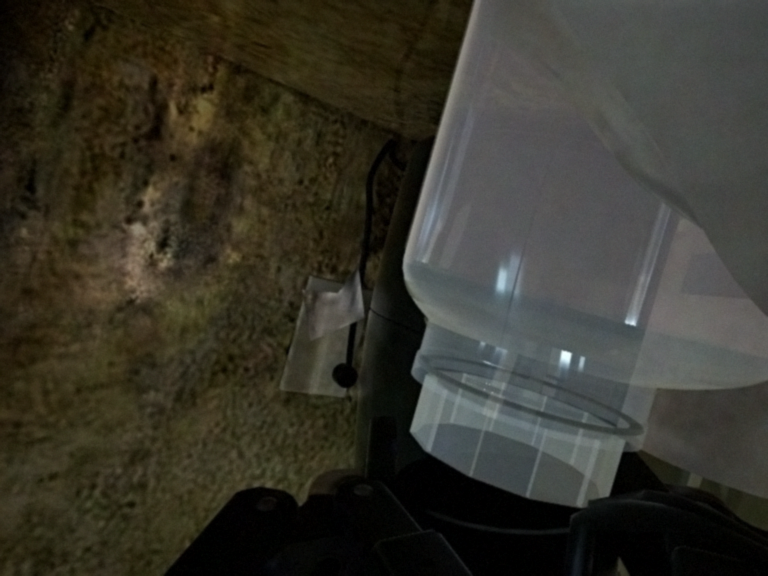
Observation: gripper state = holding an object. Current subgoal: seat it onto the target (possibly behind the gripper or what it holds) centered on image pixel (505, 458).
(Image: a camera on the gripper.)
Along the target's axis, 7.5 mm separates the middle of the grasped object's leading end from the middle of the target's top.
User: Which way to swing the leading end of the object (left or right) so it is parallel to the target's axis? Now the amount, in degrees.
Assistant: 13.9° right

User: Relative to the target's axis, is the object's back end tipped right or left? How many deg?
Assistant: 13.9° right

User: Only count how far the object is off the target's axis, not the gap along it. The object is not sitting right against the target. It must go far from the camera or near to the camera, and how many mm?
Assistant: Near to the camera, by 2.7 mm.

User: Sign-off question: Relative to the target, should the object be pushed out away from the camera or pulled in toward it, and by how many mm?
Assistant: In toward the camera, 2.7 mm
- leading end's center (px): x=501, y=485
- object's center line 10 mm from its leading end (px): x=500, y=524
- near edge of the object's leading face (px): x=490, y=531
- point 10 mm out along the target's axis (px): x=494, y=496
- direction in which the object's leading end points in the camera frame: [0.02, -1.00, -0.02]
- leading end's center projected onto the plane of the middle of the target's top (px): x=510, y=457
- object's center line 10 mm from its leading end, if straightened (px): x=491, y=522
